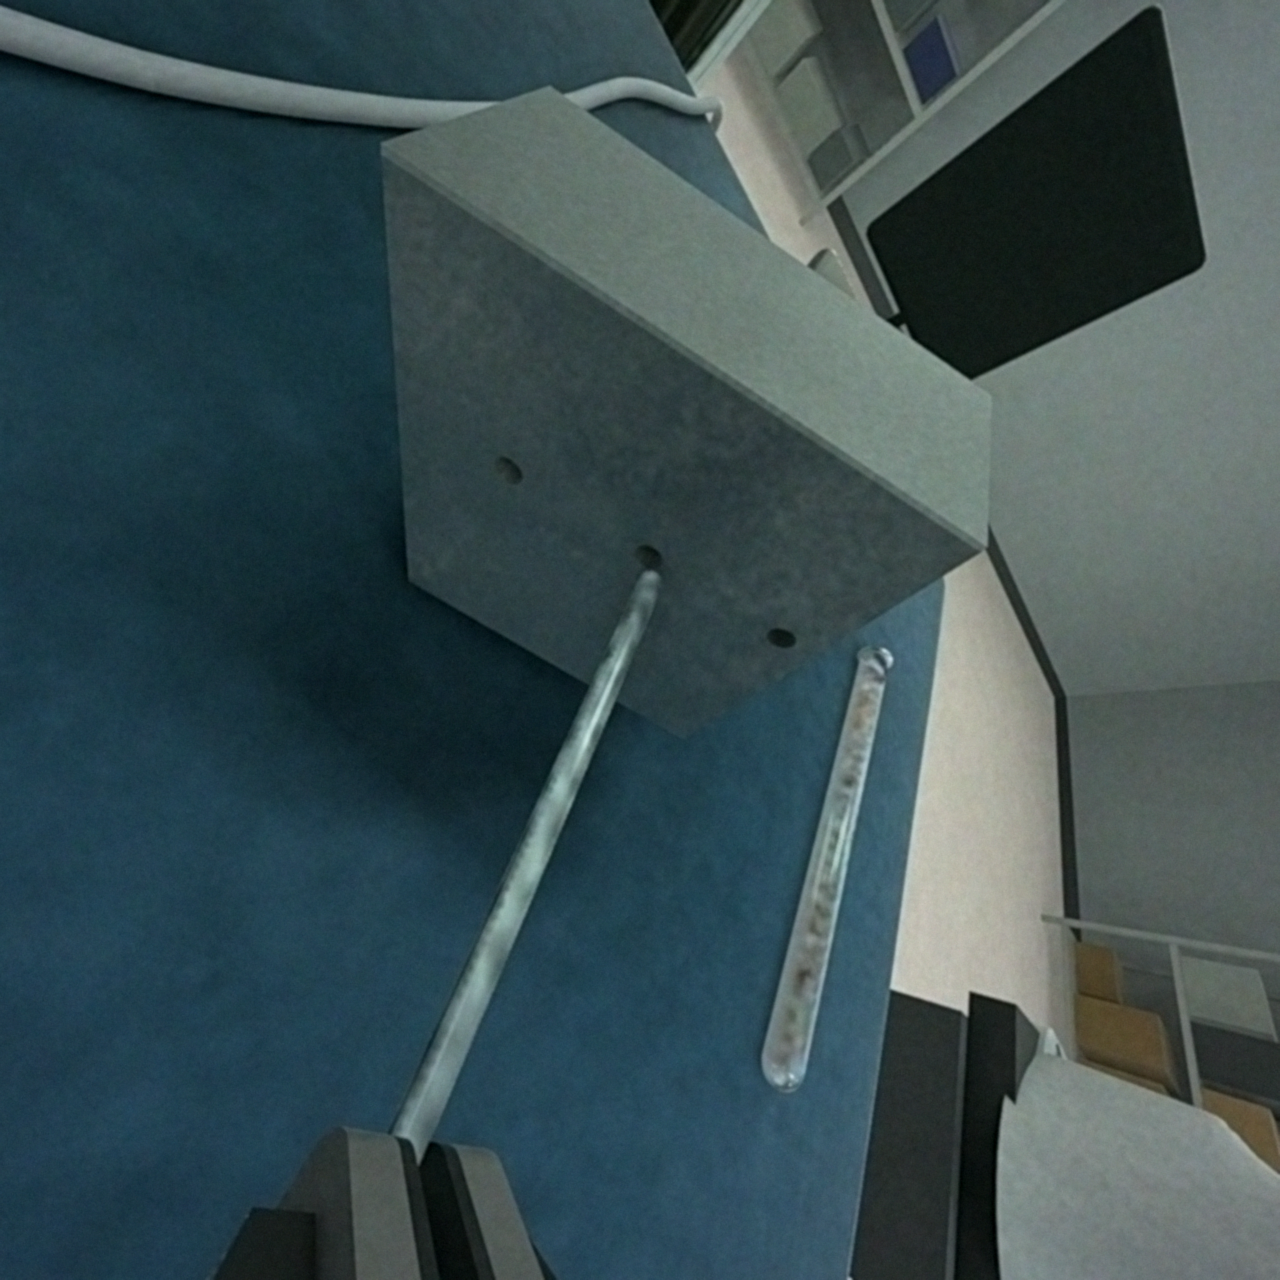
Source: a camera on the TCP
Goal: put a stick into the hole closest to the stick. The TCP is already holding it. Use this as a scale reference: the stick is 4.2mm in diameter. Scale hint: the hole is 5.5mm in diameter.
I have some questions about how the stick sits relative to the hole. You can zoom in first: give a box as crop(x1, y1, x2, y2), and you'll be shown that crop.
crop(510, 500, 740, 730)
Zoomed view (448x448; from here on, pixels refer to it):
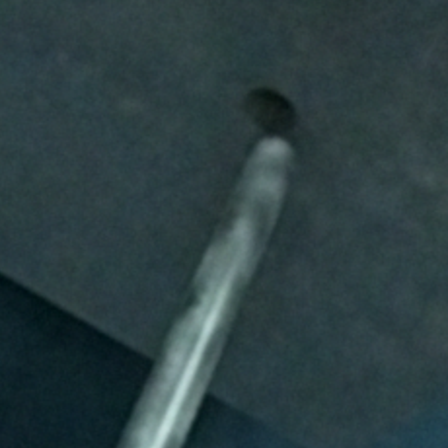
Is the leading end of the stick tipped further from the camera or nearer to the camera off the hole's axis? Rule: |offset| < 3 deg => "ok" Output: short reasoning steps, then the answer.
Leading end at (279, 149)
20 mm back along its center line: (202, 325)
If it were straight, that would be at (188, 317)
The difference has a component of 1.4 px further from the camera
At about 5.9 px/mm, that's 1.4 / 5.9 = 0.2 mm
Its back end leans asin(0.2 / 20) = 1° that way, so its leading end points nearer to the camera
Final answer: ok
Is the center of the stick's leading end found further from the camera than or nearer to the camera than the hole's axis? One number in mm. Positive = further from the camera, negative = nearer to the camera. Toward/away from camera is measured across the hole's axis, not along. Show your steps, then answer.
Leading end at (279, 149), hole at (270, 111)
Gap along the axis ≈ 2.3 mm
Pushed straight in, it lands at (288, 132)
Its miss has a component of 9.9 px further from the camera
Scale that way ≈ 7.14 px/mm
Offset = 9.9 / 7.14 = 1.4 mm
Final answer: 1.4
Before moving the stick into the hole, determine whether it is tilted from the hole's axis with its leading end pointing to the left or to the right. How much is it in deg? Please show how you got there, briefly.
Leading end at (279, 149)
20 mm back along its center line: (202, 325)
If it were straight, that would be at (188, 317)
The difference has a component of 16.8 px to the right
At about 12.28 px/mm, that's 16.8 / 12.28 = 1.4 mm
Its back end leans asin(1.4 / 20) = 4° that way, so its leading end points to the left
Final answer: left, 4 deg
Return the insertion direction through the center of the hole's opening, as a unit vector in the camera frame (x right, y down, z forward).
[0.39, -0.75, 0.54]
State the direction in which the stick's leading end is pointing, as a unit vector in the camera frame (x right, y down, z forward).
[0.33, -0.79, 0.52]
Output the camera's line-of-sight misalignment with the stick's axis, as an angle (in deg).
51 deg
